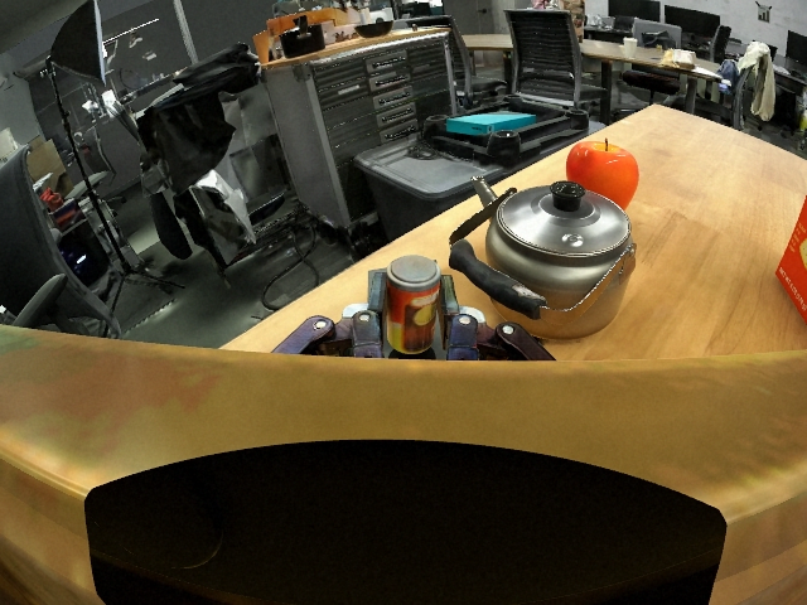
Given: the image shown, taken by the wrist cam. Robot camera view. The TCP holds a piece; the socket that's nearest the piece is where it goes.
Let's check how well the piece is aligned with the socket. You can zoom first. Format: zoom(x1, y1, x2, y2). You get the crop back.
zoom(320, 210, 520, 410)
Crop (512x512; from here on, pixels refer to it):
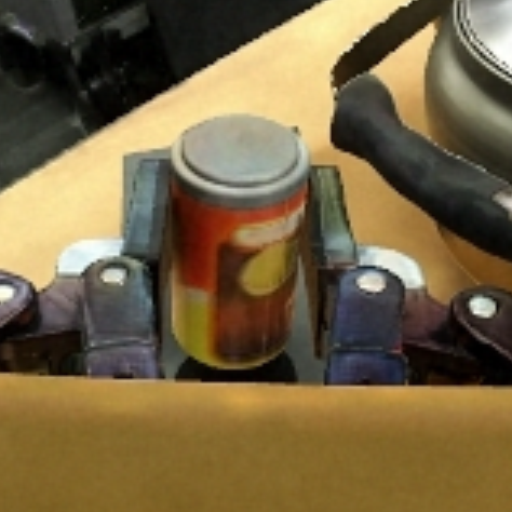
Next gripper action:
Swing the piece's upper end 10 degrees left, pivoting on its lower end. Move the piece 2.1 mm left and 12.9 mm to the near side. Then slide it straight in.
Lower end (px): [232, 327]
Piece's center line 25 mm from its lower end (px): [236, 245]
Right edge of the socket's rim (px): [295, 369]
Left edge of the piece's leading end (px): [173, 332]
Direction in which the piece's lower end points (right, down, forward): [-0.02, 0.75, 0.66]
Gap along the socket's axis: 3.7 mm
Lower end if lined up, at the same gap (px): [232, 372]
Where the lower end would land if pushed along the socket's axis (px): [234, 338]
